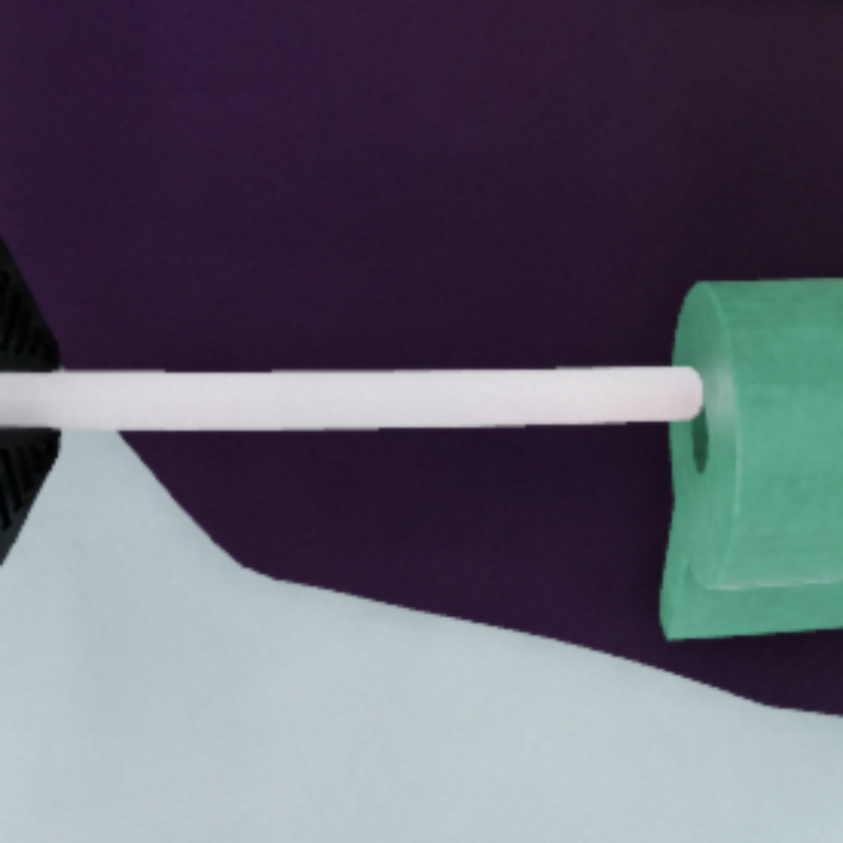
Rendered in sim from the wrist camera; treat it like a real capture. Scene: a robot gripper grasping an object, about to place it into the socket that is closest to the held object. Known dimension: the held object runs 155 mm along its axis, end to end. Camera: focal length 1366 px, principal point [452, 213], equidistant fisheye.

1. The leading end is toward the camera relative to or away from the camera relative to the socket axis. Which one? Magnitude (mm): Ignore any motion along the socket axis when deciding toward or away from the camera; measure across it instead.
Unclear from this view: somewhere between 5.0 mm toward and 5.0 mm away. A closer look or another angle would help.
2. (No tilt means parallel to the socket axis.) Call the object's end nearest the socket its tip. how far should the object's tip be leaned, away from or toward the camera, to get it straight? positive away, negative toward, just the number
-9°
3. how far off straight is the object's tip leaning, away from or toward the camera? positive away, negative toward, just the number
+9°
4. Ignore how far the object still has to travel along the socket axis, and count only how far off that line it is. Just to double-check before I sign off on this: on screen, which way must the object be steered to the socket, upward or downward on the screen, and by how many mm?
Downward, 7.1 mm
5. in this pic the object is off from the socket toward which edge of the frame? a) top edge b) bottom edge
a
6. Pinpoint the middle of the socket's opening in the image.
[699, 436]
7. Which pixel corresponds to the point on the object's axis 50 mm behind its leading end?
[386, 399]
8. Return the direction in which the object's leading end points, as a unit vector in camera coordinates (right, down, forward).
[0.98, 0.01, 0.19]
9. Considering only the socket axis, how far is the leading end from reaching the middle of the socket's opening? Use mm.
1.0 mm
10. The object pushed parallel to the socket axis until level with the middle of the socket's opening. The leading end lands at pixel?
[700, 392]
